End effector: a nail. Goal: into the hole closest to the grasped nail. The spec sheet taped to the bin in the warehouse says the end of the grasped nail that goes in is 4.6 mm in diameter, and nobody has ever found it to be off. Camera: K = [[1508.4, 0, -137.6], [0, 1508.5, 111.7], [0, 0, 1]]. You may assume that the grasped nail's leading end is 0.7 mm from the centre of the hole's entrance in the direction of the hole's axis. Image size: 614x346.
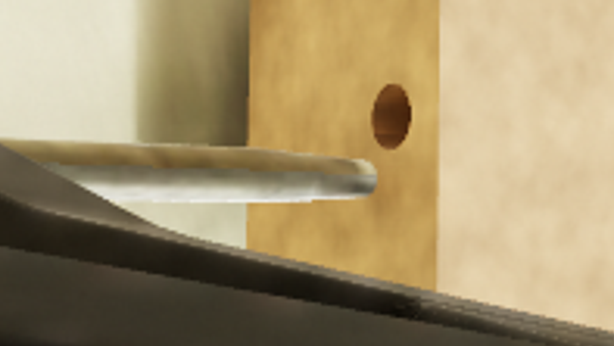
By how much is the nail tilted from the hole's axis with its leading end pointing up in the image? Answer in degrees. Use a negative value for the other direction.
1
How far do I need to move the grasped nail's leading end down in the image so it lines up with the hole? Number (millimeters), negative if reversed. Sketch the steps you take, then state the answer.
Leading end at (364, 178), hole at (391, 116)
Gap along the axis ≈ 0.7 mm
Pushed straight in, it lands at (371, 179)
Its miss has a component of 63.4 px down in the image
Scale that way ≈ 11.49 px/mm
Offset = 63.4 / 11.49 = 5.5 mm
=> -5.5
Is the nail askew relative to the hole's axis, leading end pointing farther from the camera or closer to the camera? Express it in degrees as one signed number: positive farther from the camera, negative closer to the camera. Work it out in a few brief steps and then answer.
Leading end at (364, 178)
30 mm back along its center line: (75, 170)
If it were straight, that would be at (44, 161)
The difference has a component of 25.6 px closer to the camera
At about 4.74 px/mm, that's 25.6 / 4.74 = 5.4 mm
Its back end leans asin(5.4 / 30) = 10° that way, so its leading end points farther from the camera
=> 10
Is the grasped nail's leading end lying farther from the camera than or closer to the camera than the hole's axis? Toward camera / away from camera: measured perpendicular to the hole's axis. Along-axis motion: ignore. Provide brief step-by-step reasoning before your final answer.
Leading end at (364, 178), hole at (391, 116)
Gap along the axis ≈ 0.7 mm
Pushed straight in, it lands at (371, 179)
Its miss has a component of 15.9 px farther from the camera
Scale that way ≈ 6.75 px/mm
Offset = 15.9 / 6.75 = 2.4 mm
=> farther
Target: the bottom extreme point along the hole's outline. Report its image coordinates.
(389, 150)
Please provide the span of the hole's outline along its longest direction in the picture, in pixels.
67
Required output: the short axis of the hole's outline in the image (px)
40
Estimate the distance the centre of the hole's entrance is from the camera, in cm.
13.8 cm
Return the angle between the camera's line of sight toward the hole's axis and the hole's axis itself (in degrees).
56
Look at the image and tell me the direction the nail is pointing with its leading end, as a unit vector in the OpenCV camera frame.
[0.90, 0.04, 0.42]
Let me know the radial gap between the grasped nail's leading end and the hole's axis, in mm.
6.0
